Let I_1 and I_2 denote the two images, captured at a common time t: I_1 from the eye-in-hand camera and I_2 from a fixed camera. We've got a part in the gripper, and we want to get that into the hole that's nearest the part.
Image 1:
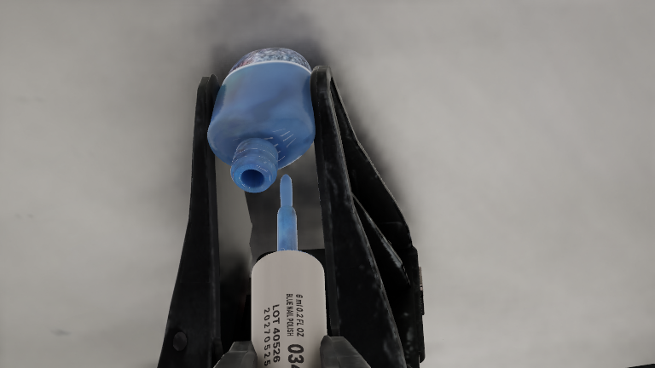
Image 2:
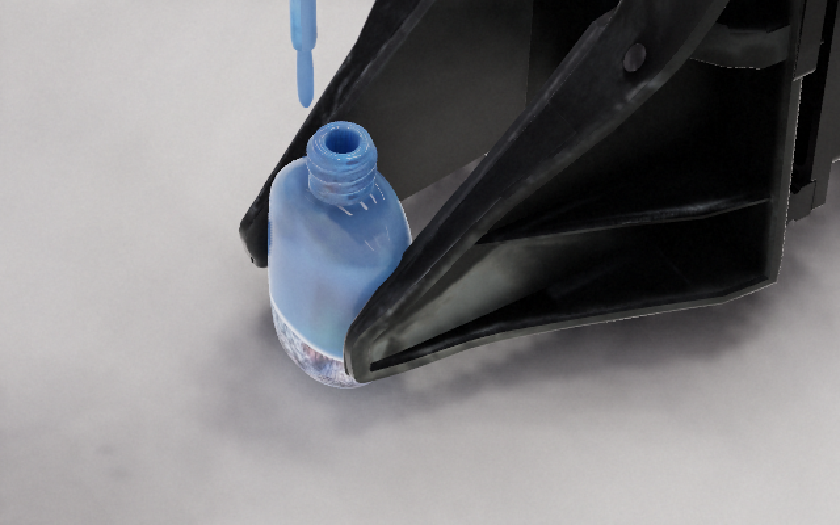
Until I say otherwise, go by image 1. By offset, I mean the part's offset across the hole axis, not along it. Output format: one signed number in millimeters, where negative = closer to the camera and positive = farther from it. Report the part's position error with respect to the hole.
-4.3
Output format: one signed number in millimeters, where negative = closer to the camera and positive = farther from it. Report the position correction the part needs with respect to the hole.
4.3
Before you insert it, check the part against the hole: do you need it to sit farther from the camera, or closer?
Farther
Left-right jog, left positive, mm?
8.7 mm
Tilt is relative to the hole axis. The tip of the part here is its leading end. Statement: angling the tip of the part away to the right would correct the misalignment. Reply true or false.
true
